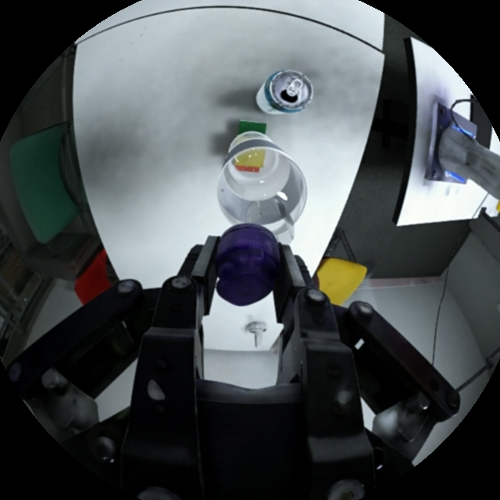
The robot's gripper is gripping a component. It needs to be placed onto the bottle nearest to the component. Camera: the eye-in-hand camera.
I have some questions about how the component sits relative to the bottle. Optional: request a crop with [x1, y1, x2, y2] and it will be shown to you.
[170, 170, 340, 340]
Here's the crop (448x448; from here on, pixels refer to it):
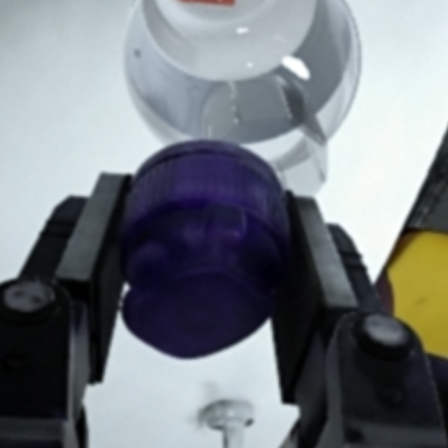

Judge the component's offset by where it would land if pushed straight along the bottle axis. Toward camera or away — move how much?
2.8 mm toward the camera.

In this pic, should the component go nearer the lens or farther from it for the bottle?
Nearer

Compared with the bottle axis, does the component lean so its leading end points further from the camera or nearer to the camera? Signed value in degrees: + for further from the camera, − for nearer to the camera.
1

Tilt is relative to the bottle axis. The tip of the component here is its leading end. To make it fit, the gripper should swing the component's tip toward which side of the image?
Left
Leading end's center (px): [205, 207]
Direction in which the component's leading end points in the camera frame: [0.03, -0.64, 0.77]
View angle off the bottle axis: 37°
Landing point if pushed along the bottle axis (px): [205, 190]
